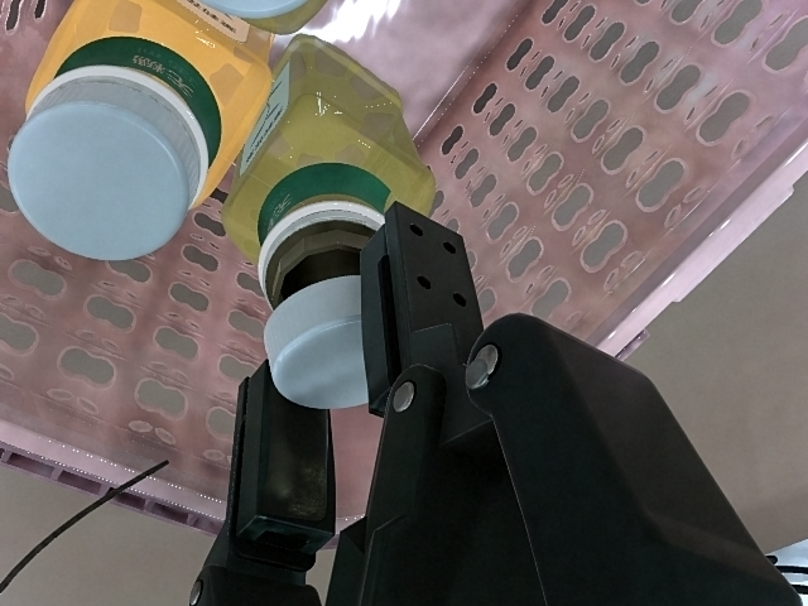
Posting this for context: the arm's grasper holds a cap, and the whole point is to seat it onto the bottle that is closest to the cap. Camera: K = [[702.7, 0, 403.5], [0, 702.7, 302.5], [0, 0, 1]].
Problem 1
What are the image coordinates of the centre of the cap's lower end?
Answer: (341, 326)
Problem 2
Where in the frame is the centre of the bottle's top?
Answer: (337, 301)
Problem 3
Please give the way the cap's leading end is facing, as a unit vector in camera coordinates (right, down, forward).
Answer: [-0.25, -0.76, 0.60]
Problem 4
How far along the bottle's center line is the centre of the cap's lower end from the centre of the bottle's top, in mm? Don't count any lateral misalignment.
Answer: 8.8 mm
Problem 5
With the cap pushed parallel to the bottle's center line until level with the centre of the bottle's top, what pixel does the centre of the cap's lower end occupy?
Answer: (339, 307)
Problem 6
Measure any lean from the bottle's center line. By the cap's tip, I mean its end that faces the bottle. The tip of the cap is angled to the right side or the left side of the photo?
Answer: It is angled to the left side.
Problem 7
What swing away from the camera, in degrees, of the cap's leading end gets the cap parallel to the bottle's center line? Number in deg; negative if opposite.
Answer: 19
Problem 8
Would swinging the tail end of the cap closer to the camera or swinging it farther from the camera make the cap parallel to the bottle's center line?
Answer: Closer
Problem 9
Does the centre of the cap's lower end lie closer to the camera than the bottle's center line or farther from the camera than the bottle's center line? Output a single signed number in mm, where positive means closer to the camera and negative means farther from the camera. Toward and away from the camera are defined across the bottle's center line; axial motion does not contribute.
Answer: -2.1
